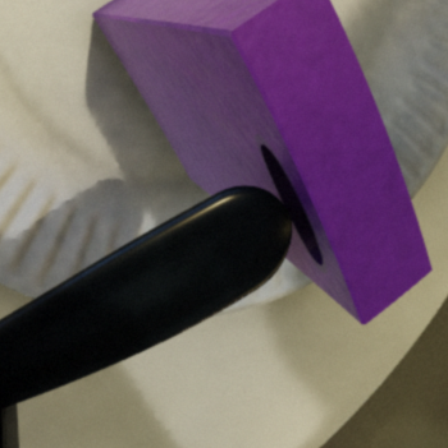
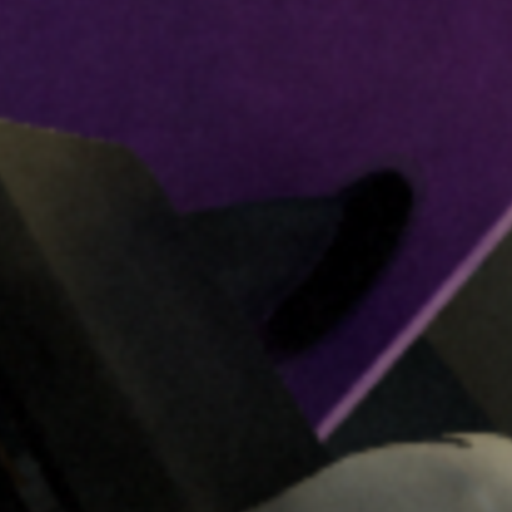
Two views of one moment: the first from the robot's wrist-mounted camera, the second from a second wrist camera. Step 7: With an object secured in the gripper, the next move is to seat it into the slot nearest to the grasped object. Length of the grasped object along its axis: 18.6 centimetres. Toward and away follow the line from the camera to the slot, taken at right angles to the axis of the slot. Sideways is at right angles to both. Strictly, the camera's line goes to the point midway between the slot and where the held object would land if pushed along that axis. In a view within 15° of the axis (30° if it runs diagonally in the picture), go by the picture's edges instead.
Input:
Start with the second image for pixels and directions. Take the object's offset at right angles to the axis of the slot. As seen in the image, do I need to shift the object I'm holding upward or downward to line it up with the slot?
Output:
downward
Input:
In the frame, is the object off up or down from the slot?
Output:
up
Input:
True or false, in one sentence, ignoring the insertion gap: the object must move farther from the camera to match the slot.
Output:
False, it must not move farther from the camera.
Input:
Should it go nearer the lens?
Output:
Yes
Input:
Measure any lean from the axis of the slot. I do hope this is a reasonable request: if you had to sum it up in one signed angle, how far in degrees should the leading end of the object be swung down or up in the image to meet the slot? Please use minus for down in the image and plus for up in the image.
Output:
+4°
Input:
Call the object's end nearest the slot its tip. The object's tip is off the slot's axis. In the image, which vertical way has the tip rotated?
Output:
Down
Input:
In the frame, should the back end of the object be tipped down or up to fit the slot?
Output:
down
